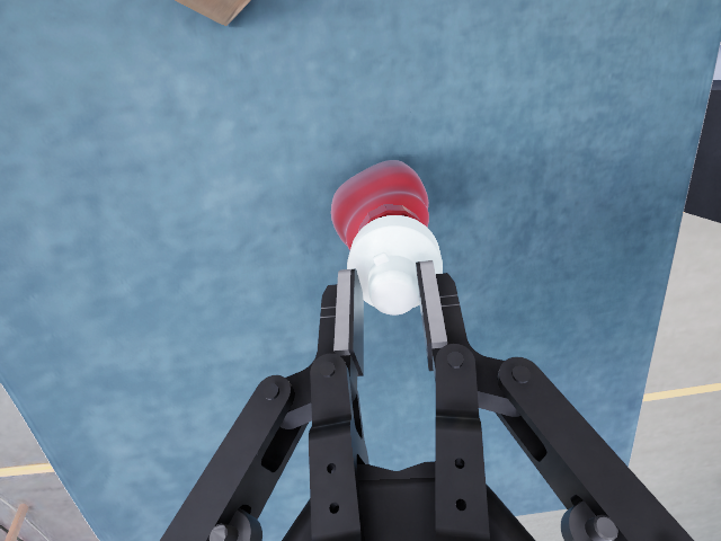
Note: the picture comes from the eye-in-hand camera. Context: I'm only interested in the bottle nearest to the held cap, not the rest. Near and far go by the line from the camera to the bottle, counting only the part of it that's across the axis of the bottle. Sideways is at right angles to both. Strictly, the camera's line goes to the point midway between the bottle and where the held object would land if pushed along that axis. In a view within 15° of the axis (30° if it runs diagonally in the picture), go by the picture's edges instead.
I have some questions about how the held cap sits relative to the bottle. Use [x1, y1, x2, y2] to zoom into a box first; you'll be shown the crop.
[290, 170, 450, 330]
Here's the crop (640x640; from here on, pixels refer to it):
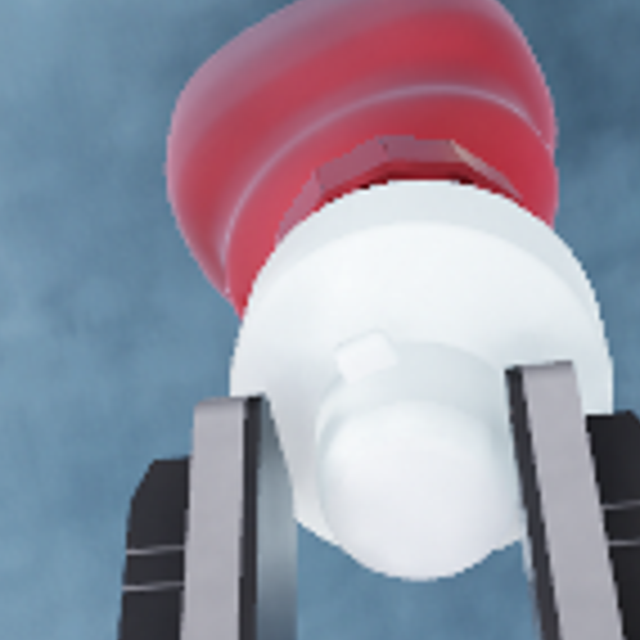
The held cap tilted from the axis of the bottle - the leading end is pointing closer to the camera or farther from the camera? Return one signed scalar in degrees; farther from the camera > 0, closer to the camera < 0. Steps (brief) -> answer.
Leading end at (420, 348)
30 mm back along its center line: (417, 476)
If it were straight, that would be at (460, 456)
The difference has a component of 5.1 px farther from the camera
At about 8.92 px/mm, that's 5.1 / 8.92 = 0.6 mm
Its back end leans asin(0.6 / 30) = 1° that way, so its leading end points closer to the camera
Answer: -1
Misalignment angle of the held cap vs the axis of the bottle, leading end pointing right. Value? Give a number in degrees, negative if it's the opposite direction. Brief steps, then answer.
Leading end at (420, 348)
30 mm back along its center line: (417, 476)
If it were straight, that would be at (460, 456)
The difference has a component of 46.7 px left
At about 10.01 px/mm, that's 46.7 / 10.01 = 4.7 mm
Its back end leans asin(4.7 / 30) = 9° that way, so its leading end points right
Answer: 9
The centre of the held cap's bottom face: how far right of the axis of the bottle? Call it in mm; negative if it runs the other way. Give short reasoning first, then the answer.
Leading end at (420, 348), bottle at (415, 295)
Gap along the axis ≈ 19.8 mm
Pushed straight on, it lands at (400, 293)
Its miss has a component of 13.2 px left
Scale that way ≈ 7.73 px/mm
Offset = 13.2 / 7.73 = 1.7 mm
Answer: -1.7
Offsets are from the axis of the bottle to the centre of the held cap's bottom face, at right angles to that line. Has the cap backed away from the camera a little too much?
No
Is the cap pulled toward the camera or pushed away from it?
pulled
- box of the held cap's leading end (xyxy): [243, 178, 600, 500]
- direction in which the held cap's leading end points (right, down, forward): [0.09, -0.46, 0.88]
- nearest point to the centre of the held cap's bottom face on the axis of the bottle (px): (436, 350)
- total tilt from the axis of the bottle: 9°
